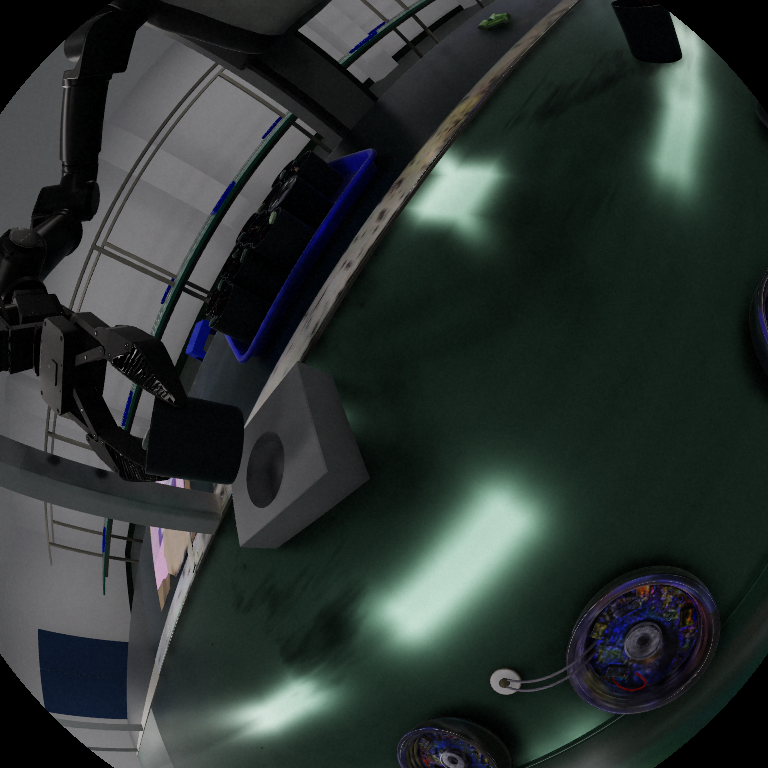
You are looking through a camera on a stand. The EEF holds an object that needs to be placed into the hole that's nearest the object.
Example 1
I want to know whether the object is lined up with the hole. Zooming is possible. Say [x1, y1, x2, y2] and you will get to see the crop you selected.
[130, 330, 330, 530]
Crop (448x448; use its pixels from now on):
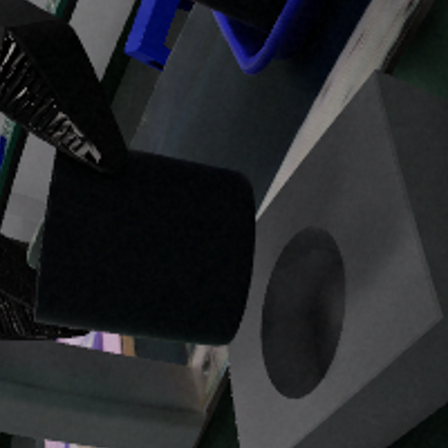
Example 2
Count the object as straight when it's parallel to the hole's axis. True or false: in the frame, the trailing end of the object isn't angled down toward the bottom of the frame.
False
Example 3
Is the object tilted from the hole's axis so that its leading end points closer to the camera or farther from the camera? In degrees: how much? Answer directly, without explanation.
closer, 7.6°
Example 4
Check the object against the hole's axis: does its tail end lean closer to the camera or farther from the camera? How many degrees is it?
farther, 7.6°
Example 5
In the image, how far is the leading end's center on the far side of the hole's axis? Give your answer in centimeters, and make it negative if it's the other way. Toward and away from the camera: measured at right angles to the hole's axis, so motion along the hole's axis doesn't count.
0.88
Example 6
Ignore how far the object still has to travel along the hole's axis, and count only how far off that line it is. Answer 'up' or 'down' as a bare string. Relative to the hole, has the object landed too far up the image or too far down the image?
up
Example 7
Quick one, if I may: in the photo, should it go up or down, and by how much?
Down, 13.2 mm
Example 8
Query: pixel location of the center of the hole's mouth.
(299, 311)
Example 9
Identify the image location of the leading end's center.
(232, 259)
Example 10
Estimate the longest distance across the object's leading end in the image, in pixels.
173 px
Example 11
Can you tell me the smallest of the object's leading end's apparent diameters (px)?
42 px
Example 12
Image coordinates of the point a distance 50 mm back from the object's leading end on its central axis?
(96, 236)
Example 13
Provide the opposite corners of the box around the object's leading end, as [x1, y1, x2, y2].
[211, 174, 258, 346]
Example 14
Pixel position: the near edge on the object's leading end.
(255, 263)
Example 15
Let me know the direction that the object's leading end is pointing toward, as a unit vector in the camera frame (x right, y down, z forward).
[0.75, 0.21, 0.62]
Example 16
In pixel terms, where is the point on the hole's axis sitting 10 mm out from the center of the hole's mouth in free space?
(275, 306)
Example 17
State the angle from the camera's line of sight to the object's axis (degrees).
75.7°
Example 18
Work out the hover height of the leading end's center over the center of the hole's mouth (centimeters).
2.60 cm
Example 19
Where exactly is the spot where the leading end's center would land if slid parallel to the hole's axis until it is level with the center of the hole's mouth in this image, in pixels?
(294, 274)
